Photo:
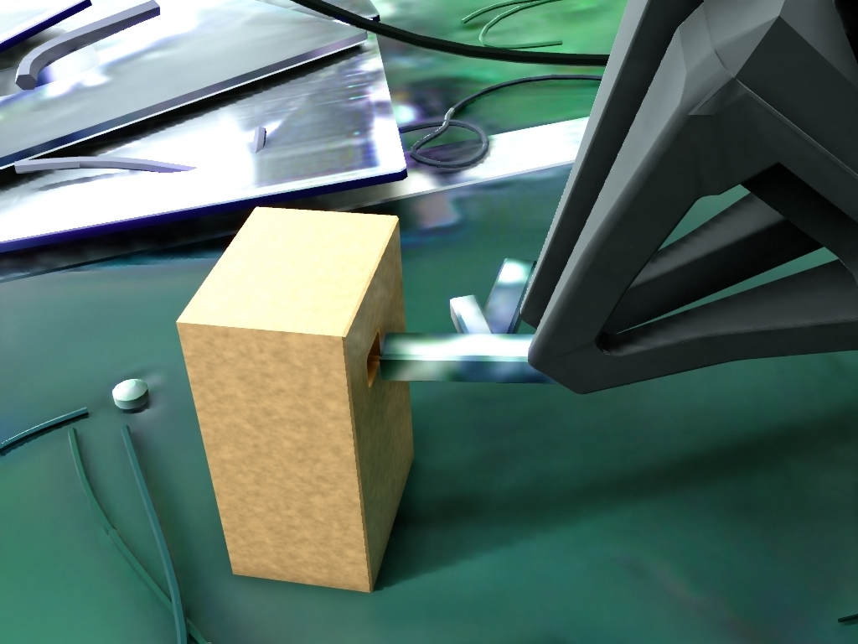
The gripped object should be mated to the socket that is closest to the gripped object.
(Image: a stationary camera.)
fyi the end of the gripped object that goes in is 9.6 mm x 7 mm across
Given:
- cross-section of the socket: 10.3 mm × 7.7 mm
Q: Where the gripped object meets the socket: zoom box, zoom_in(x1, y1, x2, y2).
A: zoom_in(320, 250, 560, 490)
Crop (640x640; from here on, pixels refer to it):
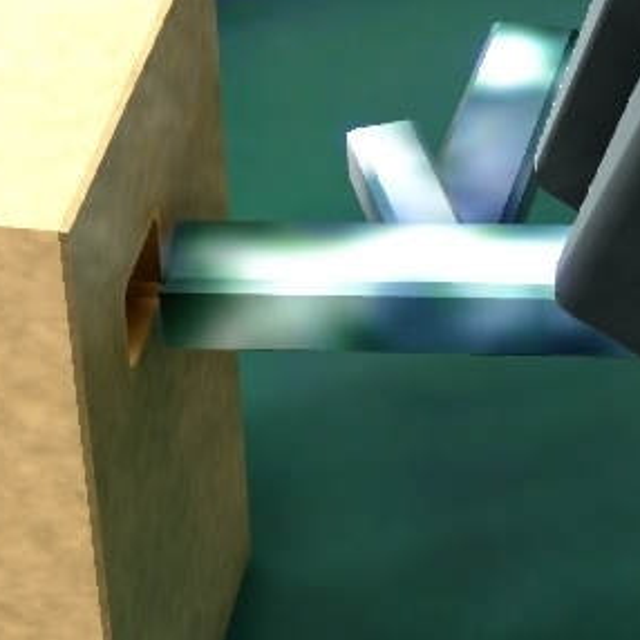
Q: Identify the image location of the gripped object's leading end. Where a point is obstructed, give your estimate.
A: (167, 283)
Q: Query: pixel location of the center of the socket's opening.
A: (143, 292)
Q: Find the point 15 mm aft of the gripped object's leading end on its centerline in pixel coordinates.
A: (356, 293)
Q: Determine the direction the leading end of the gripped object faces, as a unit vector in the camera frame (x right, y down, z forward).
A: [-0.98, -0.04, 0.17]
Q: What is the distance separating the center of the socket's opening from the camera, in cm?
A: 20.4 cm
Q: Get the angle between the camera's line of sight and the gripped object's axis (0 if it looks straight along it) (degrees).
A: 77
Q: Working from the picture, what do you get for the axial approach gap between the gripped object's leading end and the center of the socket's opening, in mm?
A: 1
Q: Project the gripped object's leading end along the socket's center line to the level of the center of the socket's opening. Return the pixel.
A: (159, 282)
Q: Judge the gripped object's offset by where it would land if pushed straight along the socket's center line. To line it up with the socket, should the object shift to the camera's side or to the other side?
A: the camera's side
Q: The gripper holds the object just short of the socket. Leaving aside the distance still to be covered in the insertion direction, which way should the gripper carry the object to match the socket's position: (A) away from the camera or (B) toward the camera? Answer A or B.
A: B
